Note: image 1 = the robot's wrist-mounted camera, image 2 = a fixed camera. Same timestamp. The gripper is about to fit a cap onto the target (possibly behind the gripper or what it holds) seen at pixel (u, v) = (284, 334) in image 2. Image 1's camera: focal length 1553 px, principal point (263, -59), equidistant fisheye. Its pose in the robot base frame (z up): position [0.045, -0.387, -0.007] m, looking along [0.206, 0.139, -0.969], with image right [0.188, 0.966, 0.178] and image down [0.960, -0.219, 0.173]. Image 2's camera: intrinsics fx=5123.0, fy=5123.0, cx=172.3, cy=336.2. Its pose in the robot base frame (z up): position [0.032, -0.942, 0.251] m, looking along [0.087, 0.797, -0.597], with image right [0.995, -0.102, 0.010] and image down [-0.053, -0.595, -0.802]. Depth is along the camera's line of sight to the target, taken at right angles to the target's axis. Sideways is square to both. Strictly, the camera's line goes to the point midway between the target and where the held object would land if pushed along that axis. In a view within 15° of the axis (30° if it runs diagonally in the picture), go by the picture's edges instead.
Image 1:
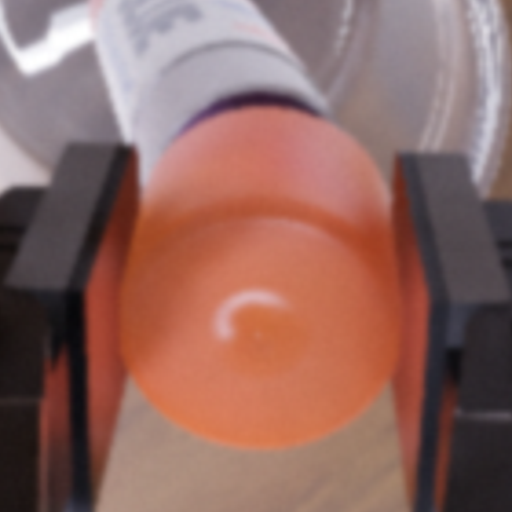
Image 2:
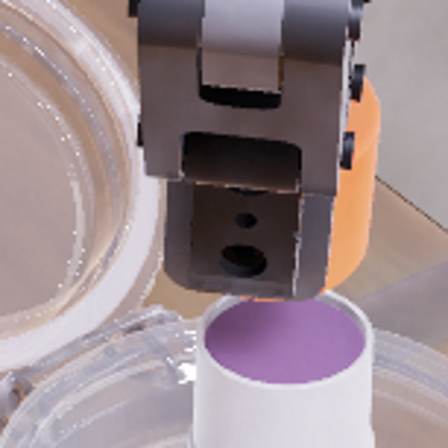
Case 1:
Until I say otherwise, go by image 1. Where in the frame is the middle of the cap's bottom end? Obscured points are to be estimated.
(265, 225)

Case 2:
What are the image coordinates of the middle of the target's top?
(255, 184)

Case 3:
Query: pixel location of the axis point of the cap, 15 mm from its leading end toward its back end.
(262, 287)

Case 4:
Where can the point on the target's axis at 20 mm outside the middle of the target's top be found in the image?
(287, 244)

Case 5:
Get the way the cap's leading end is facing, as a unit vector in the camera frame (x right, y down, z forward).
[0.02, -0.23, 0.97]

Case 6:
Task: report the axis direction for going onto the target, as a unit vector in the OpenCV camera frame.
[-0.18, -0.17, 0.97]

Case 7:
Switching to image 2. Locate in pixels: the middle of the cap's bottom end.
(270, 229)

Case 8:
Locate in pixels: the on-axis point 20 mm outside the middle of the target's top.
(287, 218)

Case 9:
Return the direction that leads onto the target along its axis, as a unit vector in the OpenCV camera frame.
[-0.01, 0.80, 0.60]

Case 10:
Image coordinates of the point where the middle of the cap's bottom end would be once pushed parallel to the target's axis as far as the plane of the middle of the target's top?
(267, 343)

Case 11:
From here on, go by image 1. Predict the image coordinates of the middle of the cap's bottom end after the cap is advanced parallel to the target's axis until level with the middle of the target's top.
(235, 168)

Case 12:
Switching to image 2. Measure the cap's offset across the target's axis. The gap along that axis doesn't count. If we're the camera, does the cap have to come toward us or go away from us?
away from us

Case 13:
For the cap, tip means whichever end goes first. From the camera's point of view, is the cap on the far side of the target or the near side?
The near side

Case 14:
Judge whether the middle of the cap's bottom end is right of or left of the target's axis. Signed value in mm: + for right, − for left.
-2

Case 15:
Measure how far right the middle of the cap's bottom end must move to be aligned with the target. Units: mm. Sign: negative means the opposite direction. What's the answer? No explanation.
+2

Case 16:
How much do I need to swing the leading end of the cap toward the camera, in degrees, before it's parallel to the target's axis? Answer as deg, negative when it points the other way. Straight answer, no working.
+12

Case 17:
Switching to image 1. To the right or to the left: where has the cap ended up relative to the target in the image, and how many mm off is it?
To the left, 1 mm
